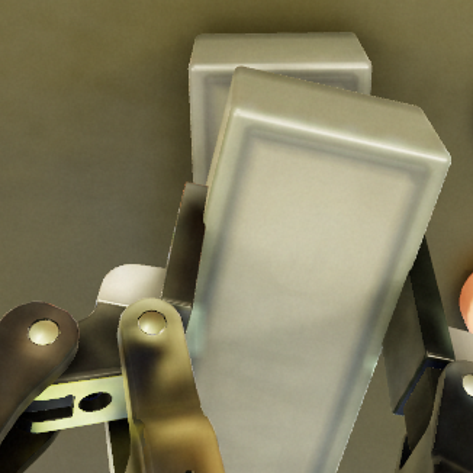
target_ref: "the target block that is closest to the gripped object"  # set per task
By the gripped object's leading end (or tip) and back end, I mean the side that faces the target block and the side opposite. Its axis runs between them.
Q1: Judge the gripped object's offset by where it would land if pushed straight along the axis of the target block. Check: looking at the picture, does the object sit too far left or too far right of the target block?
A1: Too far left

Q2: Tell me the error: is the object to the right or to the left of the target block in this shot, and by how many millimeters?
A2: To the left, 2.9 millimeters

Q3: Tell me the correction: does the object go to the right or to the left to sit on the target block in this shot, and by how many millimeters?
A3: To the right, 2.9 millimeters

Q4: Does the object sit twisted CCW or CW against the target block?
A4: It sits twisted 14° CW.

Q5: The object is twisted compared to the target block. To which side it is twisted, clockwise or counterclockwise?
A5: Clockwise

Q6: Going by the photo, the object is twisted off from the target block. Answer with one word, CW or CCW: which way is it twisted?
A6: CW
